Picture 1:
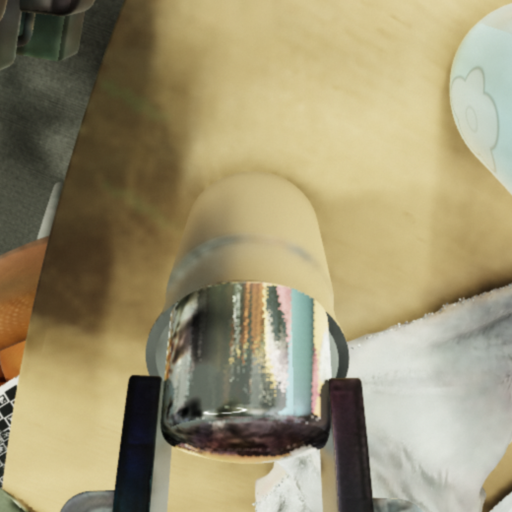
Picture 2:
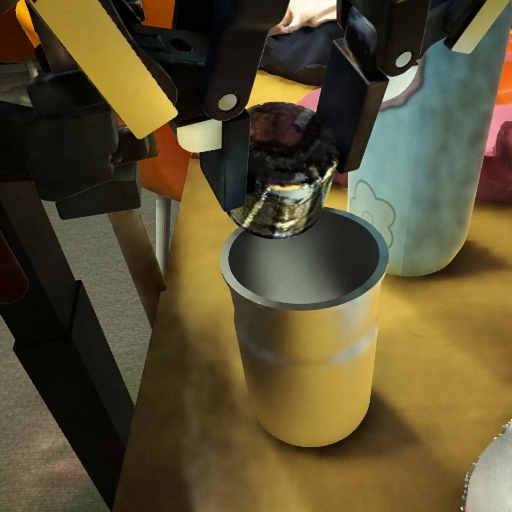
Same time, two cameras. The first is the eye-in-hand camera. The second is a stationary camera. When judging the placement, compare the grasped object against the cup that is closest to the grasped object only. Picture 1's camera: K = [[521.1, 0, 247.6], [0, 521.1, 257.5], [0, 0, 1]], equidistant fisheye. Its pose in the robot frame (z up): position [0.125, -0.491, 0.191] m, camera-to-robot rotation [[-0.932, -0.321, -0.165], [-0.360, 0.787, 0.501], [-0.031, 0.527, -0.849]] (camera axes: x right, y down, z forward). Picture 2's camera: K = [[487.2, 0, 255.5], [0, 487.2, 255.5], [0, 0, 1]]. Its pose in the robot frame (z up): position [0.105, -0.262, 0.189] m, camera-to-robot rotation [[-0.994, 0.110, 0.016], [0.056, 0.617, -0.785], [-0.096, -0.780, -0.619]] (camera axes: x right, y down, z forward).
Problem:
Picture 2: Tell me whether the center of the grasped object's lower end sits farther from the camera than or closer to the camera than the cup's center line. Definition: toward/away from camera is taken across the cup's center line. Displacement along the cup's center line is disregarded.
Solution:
Farther
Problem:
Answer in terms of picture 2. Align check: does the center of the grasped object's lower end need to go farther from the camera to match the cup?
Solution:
No
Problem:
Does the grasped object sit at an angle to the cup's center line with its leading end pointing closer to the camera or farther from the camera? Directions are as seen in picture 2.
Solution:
Farther
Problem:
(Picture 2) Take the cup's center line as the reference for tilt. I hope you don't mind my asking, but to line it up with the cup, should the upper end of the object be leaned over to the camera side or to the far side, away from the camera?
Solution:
Far side
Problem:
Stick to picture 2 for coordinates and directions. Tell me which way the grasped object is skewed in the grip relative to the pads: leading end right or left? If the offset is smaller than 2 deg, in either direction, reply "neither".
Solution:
neither
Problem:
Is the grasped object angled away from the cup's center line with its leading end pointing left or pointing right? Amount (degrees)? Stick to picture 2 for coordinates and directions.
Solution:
9 deg left
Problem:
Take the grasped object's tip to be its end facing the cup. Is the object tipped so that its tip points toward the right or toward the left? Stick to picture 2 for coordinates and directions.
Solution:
Its tip points toward the left.
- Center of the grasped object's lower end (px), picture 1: (249, 322)
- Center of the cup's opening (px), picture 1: (246, 366)
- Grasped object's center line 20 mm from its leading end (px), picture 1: (246, 400)
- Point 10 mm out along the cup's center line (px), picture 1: (245, 391)
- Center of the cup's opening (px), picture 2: (302, 252)
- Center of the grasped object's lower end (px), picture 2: (272, 197)
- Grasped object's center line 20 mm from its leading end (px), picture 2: (278, 160)
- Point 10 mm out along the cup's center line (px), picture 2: (301, 228)
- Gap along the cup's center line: 9 mm
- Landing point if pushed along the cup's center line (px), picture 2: (274, 218)
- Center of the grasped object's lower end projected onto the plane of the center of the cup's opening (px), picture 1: (250, 298)
